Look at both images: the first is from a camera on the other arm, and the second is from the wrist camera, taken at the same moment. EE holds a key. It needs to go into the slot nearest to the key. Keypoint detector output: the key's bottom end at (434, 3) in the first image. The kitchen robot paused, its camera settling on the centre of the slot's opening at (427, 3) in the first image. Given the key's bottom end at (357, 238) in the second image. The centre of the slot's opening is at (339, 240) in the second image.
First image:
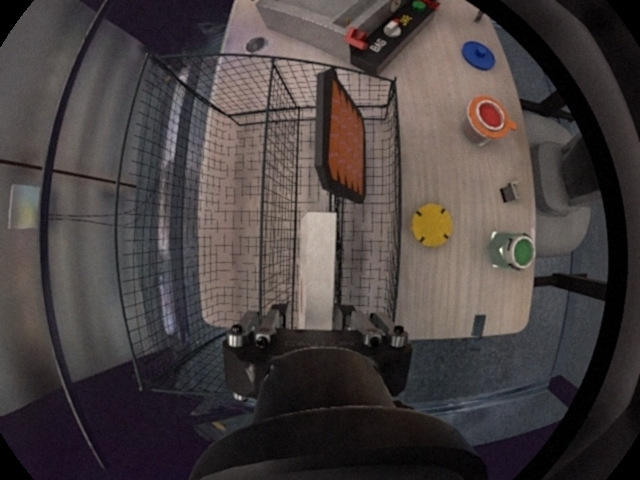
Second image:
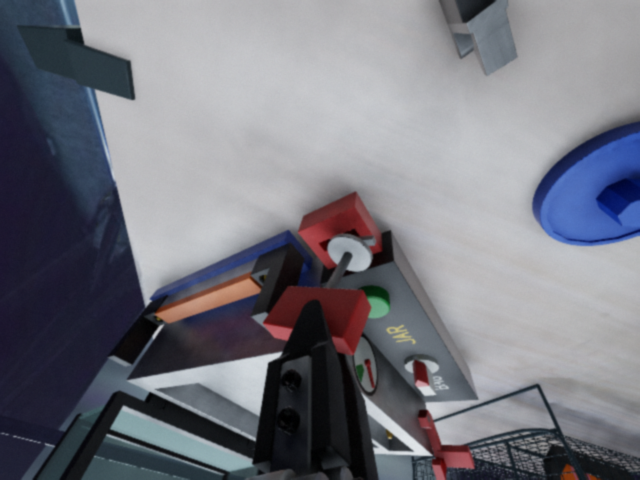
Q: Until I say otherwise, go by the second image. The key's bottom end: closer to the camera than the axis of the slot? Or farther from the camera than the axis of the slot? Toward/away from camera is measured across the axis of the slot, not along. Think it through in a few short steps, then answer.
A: The second image: leading end at (357, 238), slot at (339, 240)
The first image: leading end at (434, 3), slot at (427, 3)
Let g be the gap along the axis, d the offset away from the second image's camera, and s the offset to the right in the second image
s ≈ 11.1 mm
In the second image it looks -2.8 mm out along the axis: 0.65 g + 0.76 d - 0.04 s = -2.8
In the first image it looks 5.1 mm out along the axis: 0.81 g - 0.36 d - 0.47 s = 5.1
Solving: g = 8.2 mm, d = -10.1 mm
Answer: Closer
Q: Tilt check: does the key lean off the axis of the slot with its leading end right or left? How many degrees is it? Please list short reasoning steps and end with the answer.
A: Leading end at (357, 238)
30 mm back along its center line: (337, 274)
If it were straight, that would be at (355, 276)
The difference has a component of 17.4 px left
At about 1.97 px/mm, that's 17.4 / 1.97 = 8.8 mm
Its tail end leans asin(8.8 / 30) = 17° that way, so its leading end points right
Answer: 17° right
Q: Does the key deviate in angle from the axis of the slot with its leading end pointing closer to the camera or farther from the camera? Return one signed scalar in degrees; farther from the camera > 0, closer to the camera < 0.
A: -3
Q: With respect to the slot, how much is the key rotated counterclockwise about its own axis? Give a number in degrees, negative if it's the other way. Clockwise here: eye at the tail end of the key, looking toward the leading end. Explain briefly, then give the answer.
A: Across its leading end, its midline runs from (340, 239) to (375, 236)
Matched to the slot, that would run from (341, 241) to (374, 235)
So it's rolled about 7° clockwise
Answer: -7
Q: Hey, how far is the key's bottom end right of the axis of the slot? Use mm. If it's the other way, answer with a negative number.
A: 11.1
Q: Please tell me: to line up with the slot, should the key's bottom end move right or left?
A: Left
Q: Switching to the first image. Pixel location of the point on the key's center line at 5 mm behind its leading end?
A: (434, 1)
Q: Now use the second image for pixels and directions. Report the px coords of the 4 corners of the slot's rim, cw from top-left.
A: (318, 243), (354, 229), (360, 237), (324, 251)
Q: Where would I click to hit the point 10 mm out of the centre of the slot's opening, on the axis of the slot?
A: (337, 250)
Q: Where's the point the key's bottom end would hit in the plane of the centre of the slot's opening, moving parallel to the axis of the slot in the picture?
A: (357, 229)
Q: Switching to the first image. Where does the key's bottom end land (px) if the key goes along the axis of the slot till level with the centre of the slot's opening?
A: (434, 5)
